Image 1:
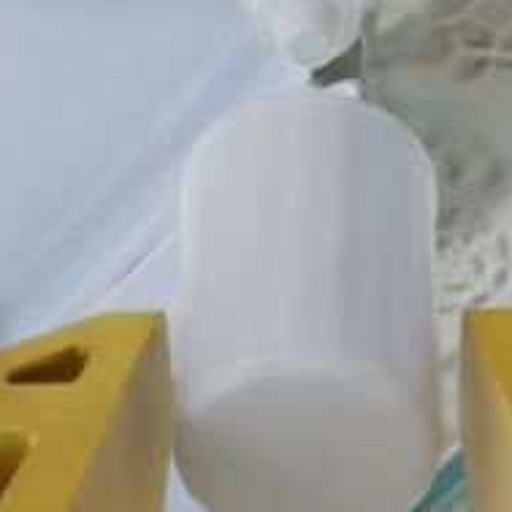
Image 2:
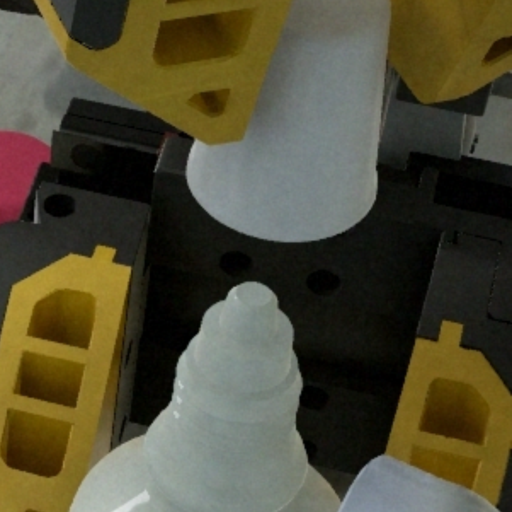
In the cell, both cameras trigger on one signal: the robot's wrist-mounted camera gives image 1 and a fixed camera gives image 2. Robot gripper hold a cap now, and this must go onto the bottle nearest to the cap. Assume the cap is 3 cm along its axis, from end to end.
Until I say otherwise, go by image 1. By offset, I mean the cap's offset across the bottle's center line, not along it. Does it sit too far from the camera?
Yes.

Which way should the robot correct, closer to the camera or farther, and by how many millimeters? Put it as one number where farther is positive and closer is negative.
-2.9 mm

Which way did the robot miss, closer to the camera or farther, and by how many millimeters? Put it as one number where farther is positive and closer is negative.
+2.9 mm
